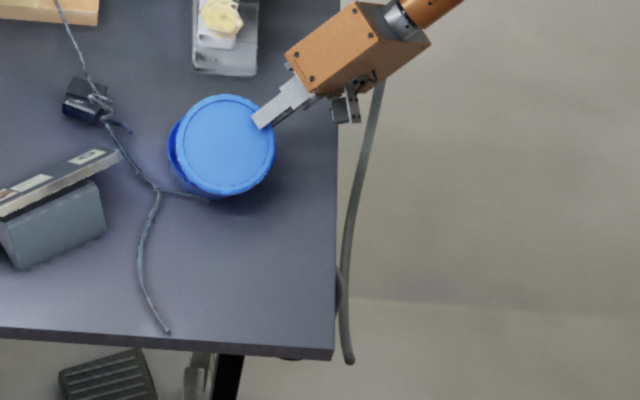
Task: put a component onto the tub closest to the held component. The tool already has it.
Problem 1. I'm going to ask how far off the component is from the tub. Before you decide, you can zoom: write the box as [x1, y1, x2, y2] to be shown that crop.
[110, 60, 310, 260]
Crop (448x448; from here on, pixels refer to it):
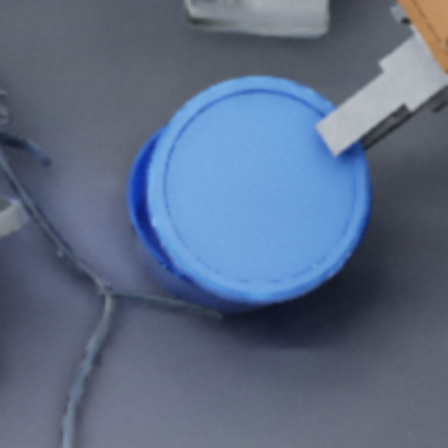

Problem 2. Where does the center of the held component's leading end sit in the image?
(258, 192)

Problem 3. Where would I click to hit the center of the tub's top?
(231, 195)

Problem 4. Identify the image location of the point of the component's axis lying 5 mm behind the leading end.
(259, 188)

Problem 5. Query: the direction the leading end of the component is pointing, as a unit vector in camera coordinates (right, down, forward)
[-0.12, 0.32, 0.94]

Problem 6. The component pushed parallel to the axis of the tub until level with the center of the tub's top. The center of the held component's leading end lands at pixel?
(255, 212)

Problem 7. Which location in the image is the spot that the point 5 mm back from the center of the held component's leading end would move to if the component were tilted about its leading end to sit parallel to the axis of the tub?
(259, 186)

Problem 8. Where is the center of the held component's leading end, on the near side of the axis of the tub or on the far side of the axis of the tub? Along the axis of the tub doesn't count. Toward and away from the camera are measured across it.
Near side

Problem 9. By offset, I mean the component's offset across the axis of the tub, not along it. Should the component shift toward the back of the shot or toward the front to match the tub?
Toward the back

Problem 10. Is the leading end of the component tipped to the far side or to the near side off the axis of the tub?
Far side

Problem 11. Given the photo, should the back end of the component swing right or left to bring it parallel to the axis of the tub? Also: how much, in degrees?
2° left

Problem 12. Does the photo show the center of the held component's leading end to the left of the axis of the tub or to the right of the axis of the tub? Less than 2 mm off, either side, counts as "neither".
Right

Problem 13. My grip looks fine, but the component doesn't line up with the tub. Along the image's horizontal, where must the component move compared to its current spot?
To the left of it.
